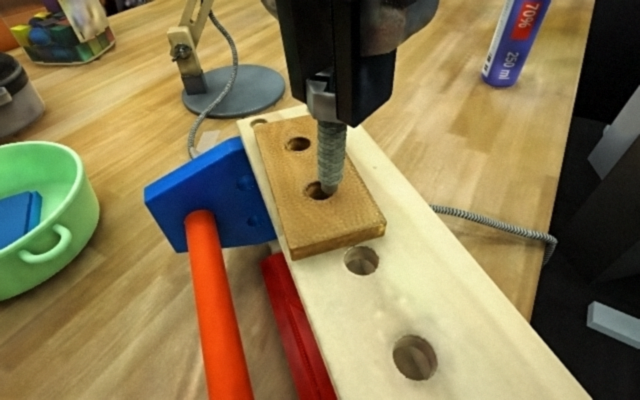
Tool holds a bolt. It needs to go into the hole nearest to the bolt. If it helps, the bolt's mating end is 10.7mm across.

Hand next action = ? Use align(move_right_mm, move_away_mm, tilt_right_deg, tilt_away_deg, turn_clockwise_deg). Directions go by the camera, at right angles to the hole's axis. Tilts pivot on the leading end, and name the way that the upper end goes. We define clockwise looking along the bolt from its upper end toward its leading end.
align(-4.3, 1.8, -2, 2, 0)
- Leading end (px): [329, 188]
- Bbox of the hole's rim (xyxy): [306, 180, 333, 199]
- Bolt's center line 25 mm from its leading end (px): [331, 143]
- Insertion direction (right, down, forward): [0.03, 0.68, 0.73]
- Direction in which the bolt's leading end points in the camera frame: [-0.01, 0.66, 0.75]
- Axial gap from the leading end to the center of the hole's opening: 3 mm
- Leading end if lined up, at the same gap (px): [319, 185]
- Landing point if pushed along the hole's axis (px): [329, 192]
